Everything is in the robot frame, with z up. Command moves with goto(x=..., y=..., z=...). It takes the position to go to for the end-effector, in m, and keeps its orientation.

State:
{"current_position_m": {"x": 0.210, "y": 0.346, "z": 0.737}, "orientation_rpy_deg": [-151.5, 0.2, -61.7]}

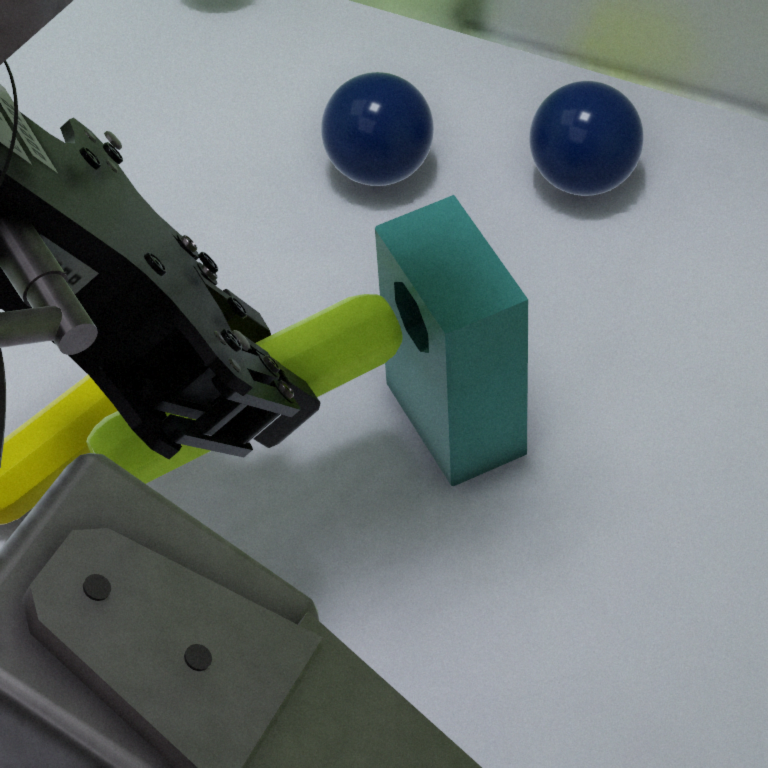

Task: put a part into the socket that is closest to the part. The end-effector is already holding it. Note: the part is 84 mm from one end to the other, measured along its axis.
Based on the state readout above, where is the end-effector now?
{"x": 0.210, "y": 0.346, "z": 0.737}
